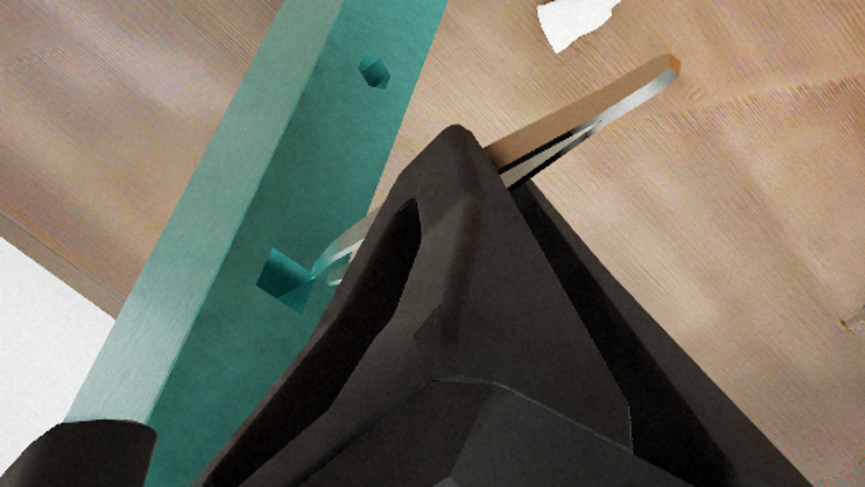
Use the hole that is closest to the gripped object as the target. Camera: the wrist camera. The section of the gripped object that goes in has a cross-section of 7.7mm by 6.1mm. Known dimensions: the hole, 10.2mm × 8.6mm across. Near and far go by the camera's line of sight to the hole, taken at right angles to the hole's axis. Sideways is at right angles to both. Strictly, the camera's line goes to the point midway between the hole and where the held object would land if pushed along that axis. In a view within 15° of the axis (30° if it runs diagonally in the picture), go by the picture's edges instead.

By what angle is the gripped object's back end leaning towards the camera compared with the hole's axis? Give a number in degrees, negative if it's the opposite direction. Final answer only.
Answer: 2

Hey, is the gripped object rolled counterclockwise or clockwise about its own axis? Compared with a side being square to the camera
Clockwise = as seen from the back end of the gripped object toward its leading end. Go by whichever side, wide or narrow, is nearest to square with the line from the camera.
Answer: Counterclockwise

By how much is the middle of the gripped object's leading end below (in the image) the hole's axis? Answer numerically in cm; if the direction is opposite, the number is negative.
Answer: 0.20
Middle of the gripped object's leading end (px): (322, 274)
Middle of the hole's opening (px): (287, 280)
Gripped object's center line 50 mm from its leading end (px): (505, 164)
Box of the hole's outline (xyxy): [255, 247, 316, 314]
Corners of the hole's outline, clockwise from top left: (272, 247), (316, 276), (301, 314), (255, 285)
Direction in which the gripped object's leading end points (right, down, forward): [-0.63, 0.35, 0.69]
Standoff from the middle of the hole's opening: 1.01 cm
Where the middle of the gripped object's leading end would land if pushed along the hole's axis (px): (291, 291)
